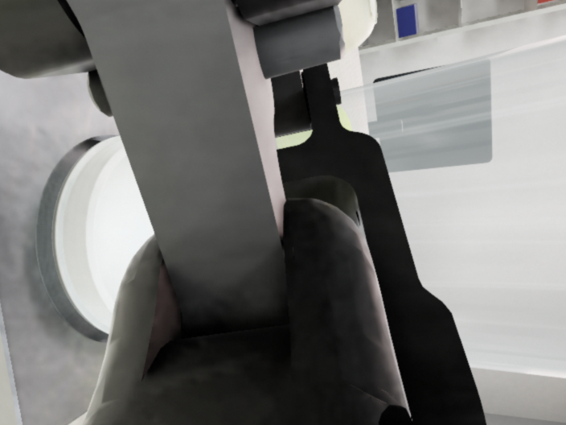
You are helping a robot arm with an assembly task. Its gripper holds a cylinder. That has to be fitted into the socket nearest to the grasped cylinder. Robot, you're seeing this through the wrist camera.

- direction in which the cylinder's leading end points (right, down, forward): [-0.87, 0.03, 0.49]
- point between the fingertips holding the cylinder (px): [308, 217]

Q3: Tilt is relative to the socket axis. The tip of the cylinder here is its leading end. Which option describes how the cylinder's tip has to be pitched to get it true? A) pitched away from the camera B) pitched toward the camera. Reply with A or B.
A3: B
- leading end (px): [141, 235]

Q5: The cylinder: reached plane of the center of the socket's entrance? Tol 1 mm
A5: no
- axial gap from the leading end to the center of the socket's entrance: 6.4 mm

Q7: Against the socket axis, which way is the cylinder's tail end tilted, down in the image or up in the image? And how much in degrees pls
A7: down, 1°
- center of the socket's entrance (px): [127, 238]
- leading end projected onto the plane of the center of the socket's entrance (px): [128, 236]
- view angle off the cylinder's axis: 45°
